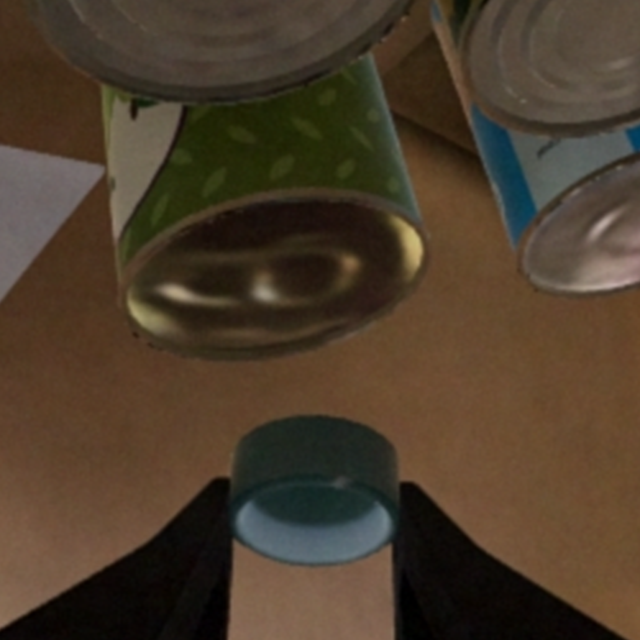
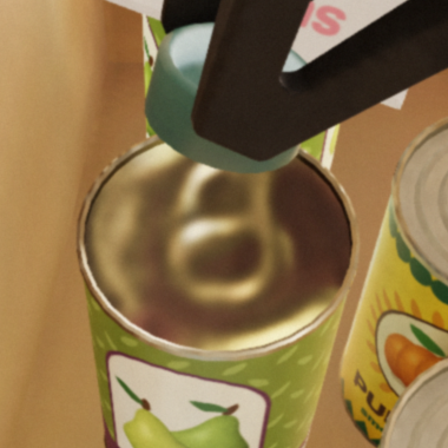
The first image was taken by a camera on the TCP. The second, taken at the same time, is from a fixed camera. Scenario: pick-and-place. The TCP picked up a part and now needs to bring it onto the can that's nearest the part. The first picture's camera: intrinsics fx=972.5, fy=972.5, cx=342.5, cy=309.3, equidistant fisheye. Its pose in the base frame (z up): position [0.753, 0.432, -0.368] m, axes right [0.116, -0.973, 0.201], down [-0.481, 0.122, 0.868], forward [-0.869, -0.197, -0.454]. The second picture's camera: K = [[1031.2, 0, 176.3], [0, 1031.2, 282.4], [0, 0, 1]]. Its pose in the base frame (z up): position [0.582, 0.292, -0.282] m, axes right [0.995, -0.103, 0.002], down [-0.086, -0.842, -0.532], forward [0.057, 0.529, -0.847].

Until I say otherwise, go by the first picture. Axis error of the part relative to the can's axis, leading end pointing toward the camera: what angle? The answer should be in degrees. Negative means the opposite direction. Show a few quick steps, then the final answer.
If it were straight, the part would be seen about 72° from end-on
It's seen about 55° from end-on
Its tail end leans 72 - 55 = 17° toward the camera, so its leading end points away from the camera
Answer: -17
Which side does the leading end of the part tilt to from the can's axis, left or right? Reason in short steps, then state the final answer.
Leading end at (315, 466)
10 mm back along its center line: (313, 518)
If it were straight, that would be at (326, 524)
The difference has a component of 11.5 px left
At about 6.27 px/mm, that's 11.5 / 6.27 = 1.8 mm
Its tail end leans asin(1.8 / 10) = 10° that way, so its leading end points right
Answer: right
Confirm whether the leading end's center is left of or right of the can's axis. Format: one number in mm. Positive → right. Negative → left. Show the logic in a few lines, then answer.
Leading end at (315, 466), can at (276, 281)
Gap along the axis ≈ 35.3 mm
Pushed straight on, it lands at (277, 282)
Its miss has a component of 1.4 px right
Scale that way ≈ 5.57 px/mm
Offset = 1.4 / 5.57 = 0.3 mm
Answer: 0.3
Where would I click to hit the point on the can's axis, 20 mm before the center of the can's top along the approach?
(296, 382)
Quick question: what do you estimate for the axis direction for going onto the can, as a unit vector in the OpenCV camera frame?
[-0.20, -0.87, 0.45]
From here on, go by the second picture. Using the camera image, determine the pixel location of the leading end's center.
(222, 122)
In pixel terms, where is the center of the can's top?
(217, 236)
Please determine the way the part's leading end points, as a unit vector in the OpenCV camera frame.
[-0.23, 0.71, 0.66]
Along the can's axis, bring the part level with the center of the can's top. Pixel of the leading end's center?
(216, 238)
